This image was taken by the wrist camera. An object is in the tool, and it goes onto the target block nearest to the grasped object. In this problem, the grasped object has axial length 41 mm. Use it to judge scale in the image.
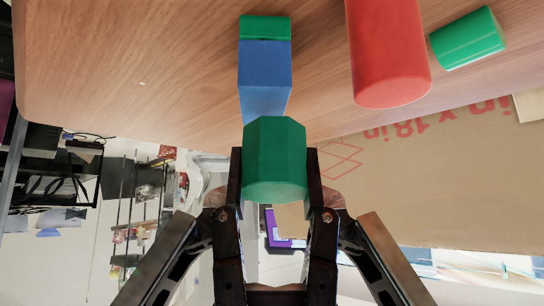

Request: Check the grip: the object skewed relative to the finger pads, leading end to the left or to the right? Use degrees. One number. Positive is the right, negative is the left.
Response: -0.1
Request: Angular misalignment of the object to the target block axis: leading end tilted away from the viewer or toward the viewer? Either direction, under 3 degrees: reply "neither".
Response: Away
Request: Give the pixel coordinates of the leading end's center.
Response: (274, 132)
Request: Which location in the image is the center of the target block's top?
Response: (263, 110)
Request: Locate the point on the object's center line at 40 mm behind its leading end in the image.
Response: (274, 194)
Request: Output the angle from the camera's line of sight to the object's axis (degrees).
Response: 57.8 degrees
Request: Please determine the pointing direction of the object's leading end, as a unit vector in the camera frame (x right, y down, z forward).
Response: [0.00, -0.89, 0.46]
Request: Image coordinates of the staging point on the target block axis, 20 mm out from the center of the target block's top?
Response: (263, 139)
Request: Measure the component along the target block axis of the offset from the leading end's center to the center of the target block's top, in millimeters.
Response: 15.4 mm
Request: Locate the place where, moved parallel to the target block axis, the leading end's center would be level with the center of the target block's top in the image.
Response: (273, 110)
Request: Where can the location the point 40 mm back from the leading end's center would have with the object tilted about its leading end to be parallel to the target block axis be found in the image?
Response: (275, 197)
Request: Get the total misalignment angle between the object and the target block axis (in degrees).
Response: 14.3 degrees
